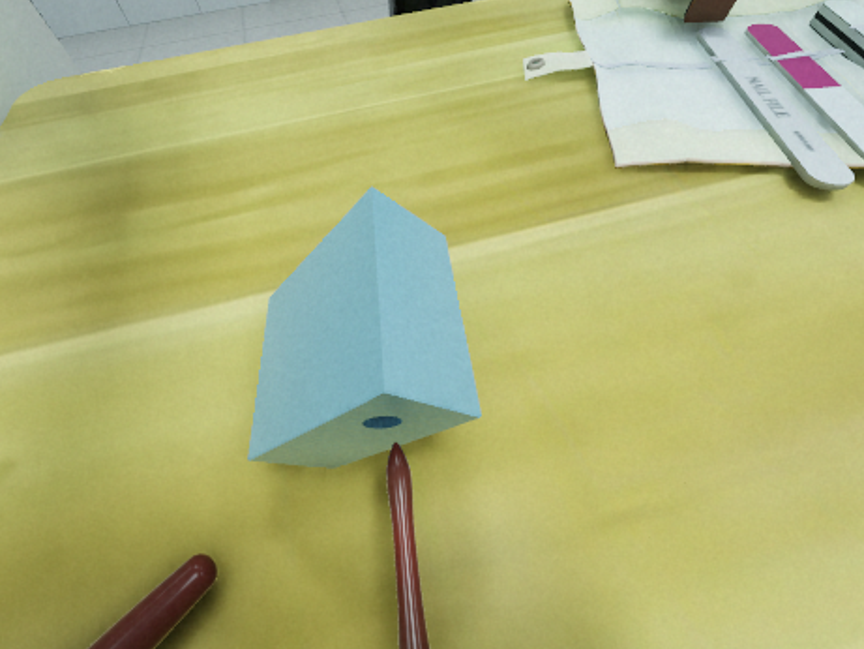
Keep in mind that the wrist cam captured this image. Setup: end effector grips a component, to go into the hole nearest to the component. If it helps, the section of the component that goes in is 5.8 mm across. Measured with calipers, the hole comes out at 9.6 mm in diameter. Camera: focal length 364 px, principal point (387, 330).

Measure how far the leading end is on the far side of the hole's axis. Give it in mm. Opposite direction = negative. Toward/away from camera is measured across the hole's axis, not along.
1.5
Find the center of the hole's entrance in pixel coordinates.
(382, 422)
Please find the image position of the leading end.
(395, 441)
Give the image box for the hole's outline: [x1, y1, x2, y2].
[362, 416, 402, 428]
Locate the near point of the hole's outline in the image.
(381, 416)
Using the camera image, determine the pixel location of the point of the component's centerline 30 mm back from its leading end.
(409, 596)
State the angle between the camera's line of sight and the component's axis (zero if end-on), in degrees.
77 deg
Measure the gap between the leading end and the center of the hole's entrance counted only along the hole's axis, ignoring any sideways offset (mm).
4.3 mm
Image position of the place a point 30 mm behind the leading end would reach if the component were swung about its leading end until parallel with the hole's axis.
(407, 597)
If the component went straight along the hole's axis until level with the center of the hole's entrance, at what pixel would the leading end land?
(394, 423)
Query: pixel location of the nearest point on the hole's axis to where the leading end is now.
(383, 440)
